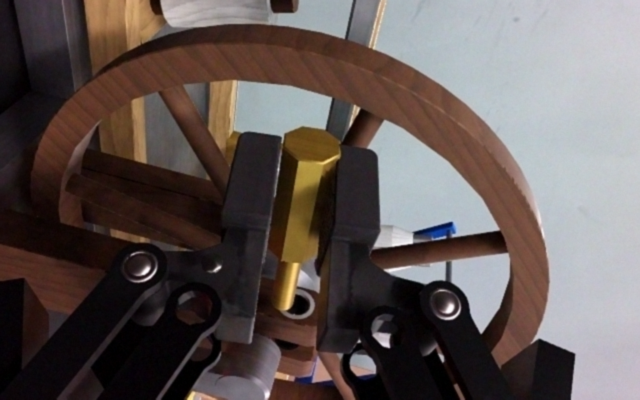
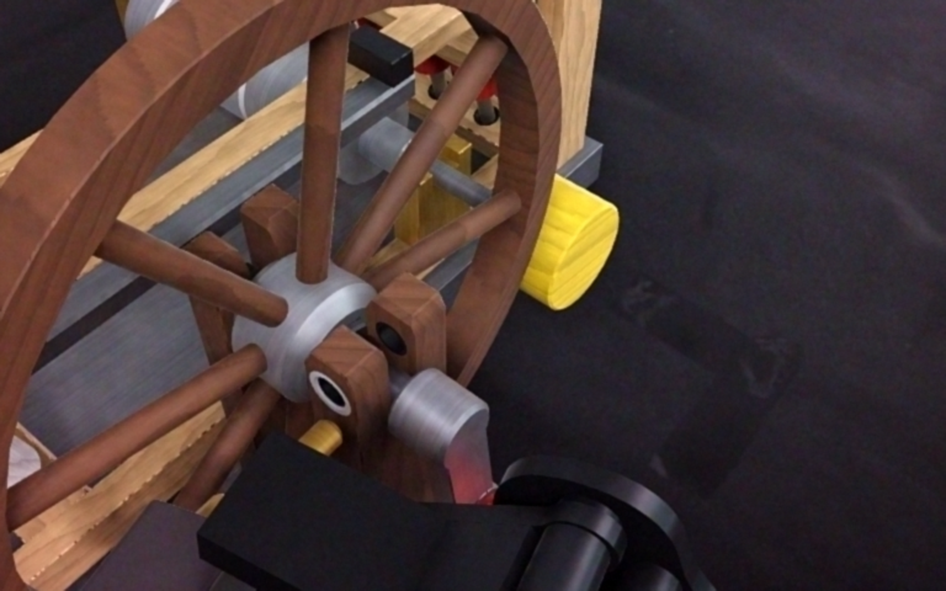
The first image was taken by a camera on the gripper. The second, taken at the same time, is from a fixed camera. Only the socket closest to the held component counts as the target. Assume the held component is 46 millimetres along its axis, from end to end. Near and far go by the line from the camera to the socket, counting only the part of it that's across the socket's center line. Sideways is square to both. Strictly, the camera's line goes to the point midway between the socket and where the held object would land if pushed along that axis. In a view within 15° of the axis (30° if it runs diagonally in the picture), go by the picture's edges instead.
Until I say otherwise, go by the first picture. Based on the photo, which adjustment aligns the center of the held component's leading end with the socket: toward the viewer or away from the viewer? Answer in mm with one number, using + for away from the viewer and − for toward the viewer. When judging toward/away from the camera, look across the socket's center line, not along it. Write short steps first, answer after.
The first picture: leading end at (281, 303), socket at (295, 303)
The second picture: leading end at (334, 428), socket at (330, 393)
Let g be the gap along the axis, d the offset away from the first picture's camera, and s the offset to the right in the first picture
s ≈ -3.2 mm
In the first picture it looks -0.5 mm out along the axis: 0.62 g + 0.78 d + 0.02 s = -0.5
In the second picture it looks 3.3 mm out along the axis: 0.94 g + 0.19 d - 0.27 s = 3.3
Solving: g = 3.2 mm, d = -3.1 mm
Answer: +3.1
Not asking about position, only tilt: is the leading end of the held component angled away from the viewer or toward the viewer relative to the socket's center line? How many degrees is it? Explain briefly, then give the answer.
Leading end at (281, 303)
30 mm back along its center line: (299, 209)
If it were straight, that would be at (297, 206)
The difference has a component of 2.8 px toward the viewer
At about 3.44 px/mm, that's 2.8 / 3.44 = 0.8 mm
Its back end leans asin(0.8 / 30) = 2° that way, so its leading end points away from the viewer
Answer: 2° away
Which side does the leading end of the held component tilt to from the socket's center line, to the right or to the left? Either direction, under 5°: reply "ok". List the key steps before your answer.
Leading end at (281, 303)
30 mm back along its center line: (299, 209)
If it were straight, that would be at (297, 206)
The difference has a component of 3.3 px to the right
At about 5.19 px/mm, that's 3.3 / 5.19 = 0.6 mm
Its back end leans asin(0.6 / 30) = 1° that way, so its leading end points to the left
Answer: ok
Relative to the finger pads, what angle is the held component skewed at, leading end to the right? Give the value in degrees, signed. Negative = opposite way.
0
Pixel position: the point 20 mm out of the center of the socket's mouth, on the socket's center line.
(306, 245)
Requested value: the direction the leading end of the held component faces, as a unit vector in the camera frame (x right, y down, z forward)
[-0.16, 0.73, 0.67]
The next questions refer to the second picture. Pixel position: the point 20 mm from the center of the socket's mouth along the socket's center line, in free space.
(235, 480)
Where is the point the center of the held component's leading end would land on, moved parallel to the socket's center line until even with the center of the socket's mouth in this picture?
(348, 414)
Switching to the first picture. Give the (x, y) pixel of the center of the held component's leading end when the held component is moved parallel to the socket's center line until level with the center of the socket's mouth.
(280, 312)
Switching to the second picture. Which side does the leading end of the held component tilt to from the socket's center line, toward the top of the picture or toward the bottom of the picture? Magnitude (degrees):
1° up
